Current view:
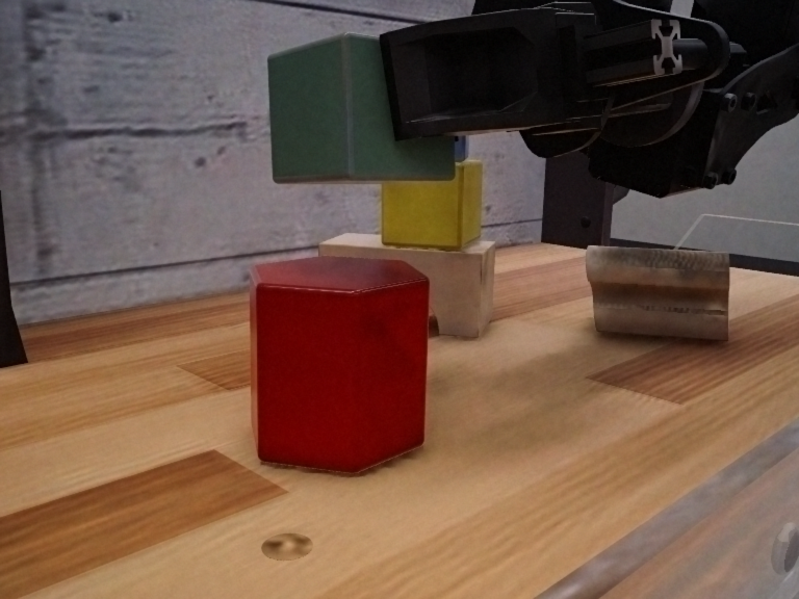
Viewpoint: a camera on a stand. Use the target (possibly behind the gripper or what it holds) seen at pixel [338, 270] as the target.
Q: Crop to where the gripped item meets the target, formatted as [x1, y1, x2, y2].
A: [160, 0, 550, 390]
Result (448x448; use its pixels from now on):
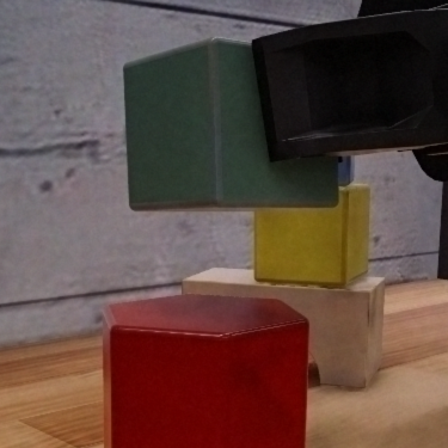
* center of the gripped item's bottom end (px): (232, 210)
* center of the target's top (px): (204, 310)
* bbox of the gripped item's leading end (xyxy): [126, 207, 341, 211]
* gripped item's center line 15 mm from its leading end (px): (231, 129)
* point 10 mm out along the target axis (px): (204, 260)
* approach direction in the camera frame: [-0.02, 0.97, 0.22]
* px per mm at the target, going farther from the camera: 1.0
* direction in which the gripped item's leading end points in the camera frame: [0.01, 0.99, 0.13]
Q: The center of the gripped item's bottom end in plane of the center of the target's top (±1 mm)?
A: no
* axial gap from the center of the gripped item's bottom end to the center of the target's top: 19.8 mm
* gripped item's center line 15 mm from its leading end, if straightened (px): (233, 129)
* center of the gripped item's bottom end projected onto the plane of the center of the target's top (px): (232, 311)
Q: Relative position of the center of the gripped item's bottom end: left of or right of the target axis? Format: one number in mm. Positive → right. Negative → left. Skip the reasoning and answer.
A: 5.4
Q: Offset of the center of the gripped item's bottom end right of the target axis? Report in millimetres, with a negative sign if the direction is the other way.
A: 5.4
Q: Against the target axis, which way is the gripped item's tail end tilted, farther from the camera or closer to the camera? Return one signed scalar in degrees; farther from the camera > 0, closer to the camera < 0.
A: 6
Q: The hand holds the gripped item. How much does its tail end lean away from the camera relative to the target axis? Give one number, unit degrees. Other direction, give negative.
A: 6
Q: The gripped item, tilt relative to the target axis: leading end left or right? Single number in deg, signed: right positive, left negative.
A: 1
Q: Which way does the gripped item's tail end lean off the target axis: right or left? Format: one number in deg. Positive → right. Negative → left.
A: -1
